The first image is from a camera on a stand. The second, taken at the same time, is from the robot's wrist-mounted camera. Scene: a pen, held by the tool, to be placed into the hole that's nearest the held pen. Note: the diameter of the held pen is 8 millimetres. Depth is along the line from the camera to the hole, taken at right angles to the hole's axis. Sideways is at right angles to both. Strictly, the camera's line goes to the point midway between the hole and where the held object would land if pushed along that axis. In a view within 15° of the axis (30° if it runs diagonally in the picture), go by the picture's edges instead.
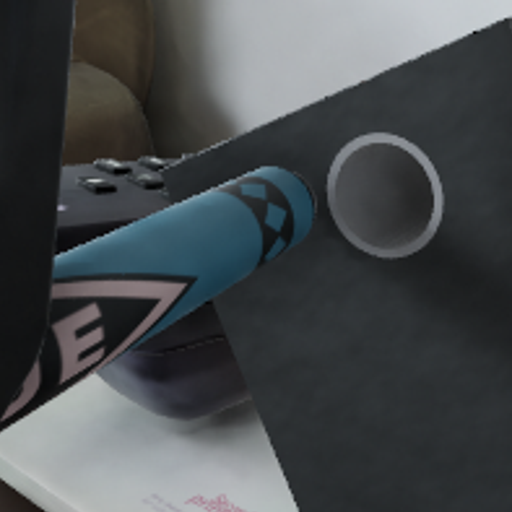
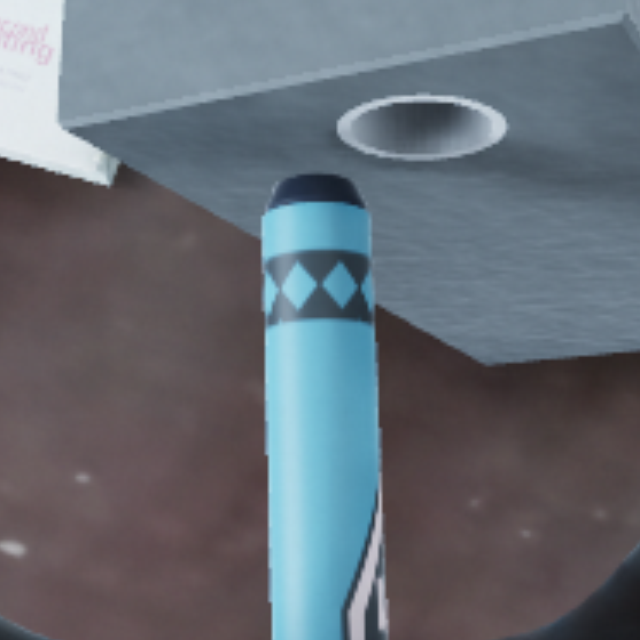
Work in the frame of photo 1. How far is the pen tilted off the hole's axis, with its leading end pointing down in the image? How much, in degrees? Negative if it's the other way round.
-3
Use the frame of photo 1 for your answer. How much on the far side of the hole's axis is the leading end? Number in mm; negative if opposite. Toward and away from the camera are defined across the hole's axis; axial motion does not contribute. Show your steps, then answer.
Photo 1: leading end at (291, 199), hole at (383, 196)
Photo 2: leading end at (315, 179), hole at (421, 129)
Let g be the gap along the axis, d the offset away from photo 1's camera, and s the offset downward in photo 1
s ≈ -3.6 mm
In photo 1 it looks 8.0 mm out along the axis: 0.5 g + 0.87 d + 0.04 s = 8.0
In photo 2 it looks 3.6 mm out along the axis: 0.93 g + 0.17 d + 0.34 s = 3.6
Solving: g = 3.9 mm, d = 7.1 mm
Answer: 7.1
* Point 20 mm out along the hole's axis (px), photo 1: (266, 257)
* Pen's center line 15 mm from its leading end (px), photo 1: (195, 250)
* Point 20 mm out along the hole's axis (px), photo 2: (423, 389)
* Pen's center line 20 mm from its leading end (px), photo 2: (323, 445)
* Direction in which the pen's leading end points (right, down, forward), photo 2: [-0.04, -0.98, 0.21]
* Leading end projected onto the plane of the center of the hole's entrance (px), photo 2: (315, 130)
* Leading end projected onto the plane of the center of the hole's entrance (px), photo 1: (313, 190)
